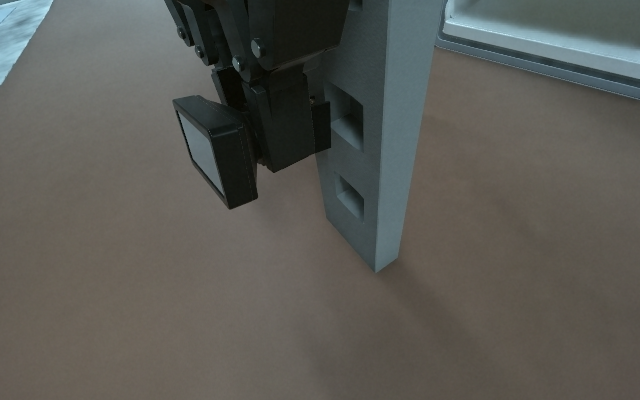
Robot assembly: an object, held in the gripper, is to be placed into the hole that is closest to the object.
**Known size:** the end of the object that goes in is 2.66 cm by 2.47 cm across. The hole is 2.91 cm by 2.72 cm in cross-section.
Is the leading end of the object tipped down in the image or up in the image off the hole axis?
down

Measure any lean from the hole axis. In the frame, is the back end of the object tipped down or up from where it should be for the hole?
up

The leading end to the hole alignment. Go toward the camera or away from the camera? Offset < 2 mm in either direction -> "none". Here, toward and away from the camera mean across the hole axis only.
toward

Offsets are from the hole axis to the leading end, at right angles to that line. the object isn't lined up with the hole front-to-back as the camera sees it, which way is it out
back, away from the camera

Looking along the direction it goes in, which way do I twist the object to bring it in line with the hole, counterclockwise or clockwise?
Twist it 11° clockwise.

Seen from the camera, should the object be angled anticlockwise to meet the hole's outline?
No

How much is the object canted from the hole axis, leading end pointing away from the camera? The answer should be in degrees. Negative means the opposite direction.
+10

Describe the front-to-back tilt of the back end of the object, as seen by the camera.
Leaning toward the camera

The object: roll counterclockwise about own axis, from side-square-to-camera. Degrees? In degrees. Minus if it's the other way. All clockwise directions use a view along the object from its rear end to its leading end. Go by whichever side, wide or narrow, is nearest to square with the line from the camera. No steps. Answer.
-23
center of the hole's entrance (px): (343, 116)
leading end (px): (315, 118)
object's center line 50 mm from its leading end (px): (219, 145)
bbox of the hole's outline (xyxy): [322, 76, 363, 154]
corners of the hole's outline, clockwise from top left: (322, 76), (363, 103), (363, 154), (328, 125)
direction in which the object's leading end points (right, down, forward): [0.81, -0.36, 0.46]
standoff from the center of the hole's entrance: 5.7 mm
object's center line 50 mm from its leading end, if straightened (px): (224, 163)
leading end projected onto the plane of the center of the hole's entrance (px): (324, 113)
